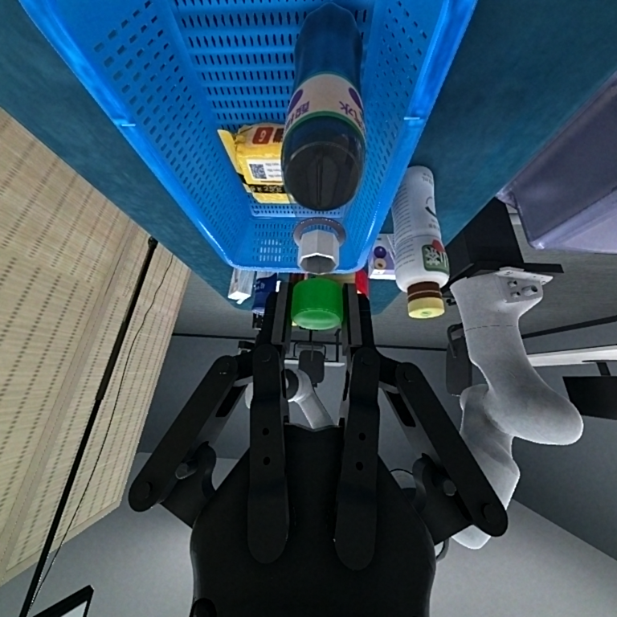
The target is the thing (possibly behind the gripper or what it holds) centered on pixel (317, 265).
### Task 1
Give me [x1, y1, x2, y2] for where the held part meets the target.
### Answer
[240, 220, 370, 350]
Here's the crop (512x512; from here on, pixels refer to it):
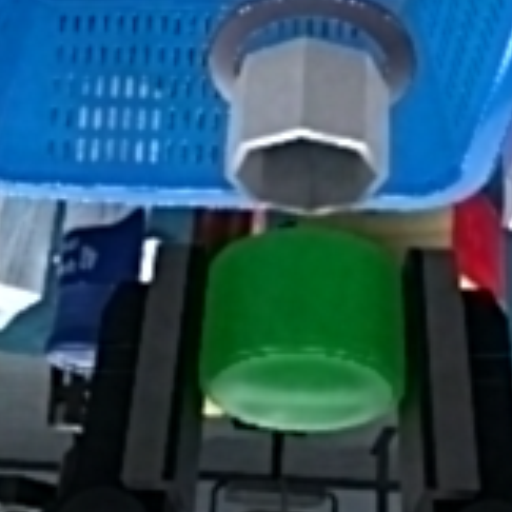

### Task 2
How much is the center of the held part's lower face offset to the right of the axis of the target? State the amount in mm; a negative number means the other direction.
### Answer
0.7

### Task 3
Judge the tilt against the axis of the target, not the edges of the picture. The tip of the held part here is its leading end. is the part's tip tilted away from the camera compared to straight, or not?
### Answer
yes

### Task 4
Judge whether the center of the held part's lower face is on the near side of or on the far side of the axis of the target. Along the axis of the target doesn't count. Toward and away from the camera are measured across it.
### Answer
Far side

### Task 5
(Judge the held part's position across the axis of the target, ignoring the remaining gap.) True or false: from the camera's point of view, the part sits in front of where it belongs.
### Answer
False

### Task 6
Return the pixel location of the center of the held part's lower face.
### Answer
[304, 285]

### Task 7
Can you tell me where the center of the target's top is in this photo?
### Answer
[305, 176]

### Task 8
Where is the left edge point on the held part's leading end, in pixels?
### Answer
[208, 281]

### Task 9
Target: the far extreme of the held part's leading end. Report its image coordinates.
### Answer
[302, 332]

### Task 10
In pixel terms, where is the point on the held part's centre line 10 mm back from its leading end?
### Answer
[302, 341]

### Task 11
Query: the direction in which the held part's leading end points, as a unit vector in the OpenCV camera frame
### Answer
[0.05, -0.88, 0.47]

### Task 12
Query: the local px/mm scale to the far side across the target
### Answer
3.4

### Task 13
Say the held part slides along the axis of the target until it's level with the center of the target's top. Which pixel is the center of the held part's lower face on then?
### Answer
[308, 201]

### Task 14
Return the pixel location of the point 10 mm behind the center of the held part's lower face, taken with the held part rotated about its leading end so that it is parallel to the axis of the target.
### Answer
[301, 345]
